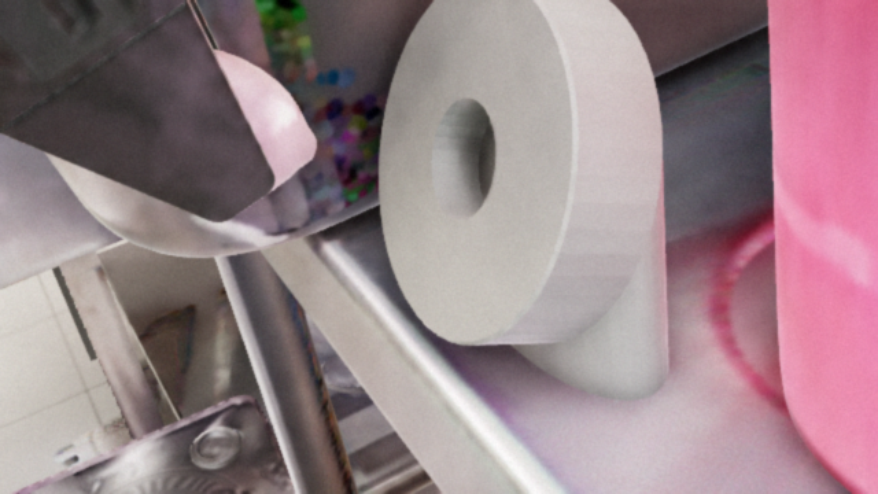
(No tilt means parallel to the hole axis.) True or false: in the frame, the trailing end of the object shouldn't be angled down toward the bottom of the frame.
False

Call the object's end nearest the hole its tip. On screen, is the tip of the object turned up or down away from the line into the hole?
down

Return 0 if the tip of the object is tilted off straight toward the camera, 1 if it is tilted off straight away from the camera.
1

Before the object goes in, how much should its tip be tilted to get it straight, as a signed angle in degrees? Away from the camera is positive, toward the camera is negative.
-3°

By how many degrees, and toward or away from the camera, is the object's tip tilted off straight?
3 degrees, away from the camera.
